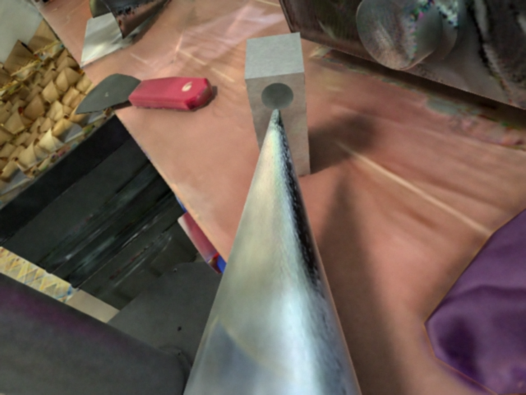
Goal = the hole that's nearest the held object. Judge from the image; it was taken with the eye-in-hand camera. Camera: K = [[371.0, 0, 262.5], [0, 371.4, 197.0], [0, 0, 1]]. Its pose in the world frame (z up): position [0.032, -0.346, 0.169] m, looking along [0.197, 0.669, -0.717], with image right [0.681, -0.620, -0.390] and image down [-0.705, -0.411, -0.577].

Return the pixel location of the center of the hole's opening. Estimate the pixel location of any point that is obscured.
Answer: [277, 96]
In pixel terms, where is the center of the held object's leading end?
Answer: [276, 109]
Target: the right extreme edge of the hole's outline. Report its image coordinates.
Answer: [293, 96]
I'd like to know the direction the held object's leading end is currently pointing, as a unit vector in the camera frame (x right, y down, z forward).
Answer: [0.03, -0.89, 0.45]
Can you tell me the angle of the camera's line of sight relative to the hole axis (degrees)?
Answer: 36.1
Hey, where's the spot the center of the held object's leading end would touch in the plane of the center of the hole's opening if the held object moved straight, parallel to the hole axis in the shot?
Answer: [276, 105]
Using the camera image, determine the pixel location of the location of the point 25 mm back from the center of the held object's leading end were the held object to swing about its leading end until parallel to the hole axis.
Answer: [277, 142]
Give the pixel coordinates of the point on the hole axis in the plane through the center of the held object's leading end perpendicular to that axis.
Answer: [277, 100]
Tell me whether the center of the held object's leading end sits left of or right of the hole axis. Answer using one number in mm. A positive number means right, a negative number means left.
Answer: -1
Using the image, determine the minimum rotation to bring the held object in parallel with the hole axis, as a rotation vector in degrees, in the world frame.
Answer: [-8, 7, 6]
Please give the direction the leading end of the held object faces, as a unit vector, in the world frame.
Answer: [0.74, 0.65, 0.18]
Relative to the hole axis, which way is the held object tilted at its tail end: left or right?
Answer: Left
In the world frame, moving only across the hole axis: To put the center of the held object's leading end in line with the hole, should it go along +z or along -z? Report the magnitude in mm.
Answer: 5 mm +z
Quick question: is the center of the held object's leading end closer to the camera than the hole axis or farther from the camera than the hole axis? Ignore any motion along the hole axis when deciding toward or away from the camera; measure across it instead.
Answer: Farther
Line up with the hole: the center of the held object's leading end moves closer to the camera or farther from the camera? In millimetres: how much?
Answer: 5 mm closer
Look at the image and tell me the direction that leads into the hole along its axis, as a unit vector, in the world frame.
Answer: [0.68, 0.74, 0.00]
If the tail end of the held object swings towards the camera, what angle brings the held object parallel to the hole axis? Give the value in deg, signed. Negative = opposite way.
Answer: 11.8
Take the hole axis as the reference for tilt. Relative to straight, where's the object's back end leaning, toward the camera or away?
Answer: It's leaning away from the camera.
